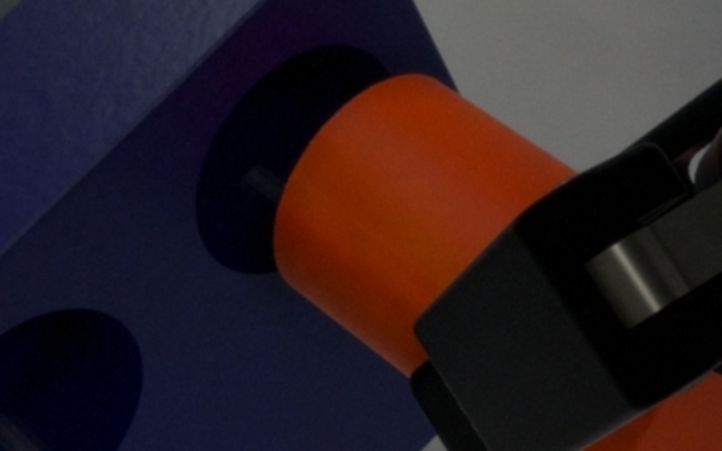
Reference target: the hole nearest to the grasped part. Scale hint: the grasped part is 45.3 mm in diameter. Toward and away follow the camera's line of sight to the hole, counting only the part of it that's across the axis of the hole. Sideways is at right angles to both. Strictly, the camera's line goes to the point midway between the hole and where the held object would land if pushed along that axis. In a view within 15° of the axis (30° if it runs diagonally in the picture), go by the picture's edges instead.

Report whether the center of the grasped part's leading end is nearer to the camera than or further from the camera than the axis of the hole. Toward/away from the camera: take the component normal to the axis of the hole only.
Further
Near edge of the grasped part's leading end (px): (308, 141)
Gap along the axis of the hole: 9.7 mm
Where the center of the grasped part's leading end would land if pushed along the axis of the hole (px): (332, 160)
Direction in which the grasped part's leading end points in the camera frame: [-0.67, -0.50, 0.55]
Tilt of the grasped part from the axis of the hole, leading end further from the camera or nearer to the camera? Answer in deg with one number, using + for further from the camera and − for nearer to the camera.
-4.3
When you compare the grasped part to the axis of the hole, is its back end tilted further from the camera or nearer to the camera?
Further
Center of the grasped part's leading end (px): (366, 185)
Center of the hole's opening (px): (299, 162)
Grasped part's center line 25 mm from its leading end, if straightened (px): (459, 253)
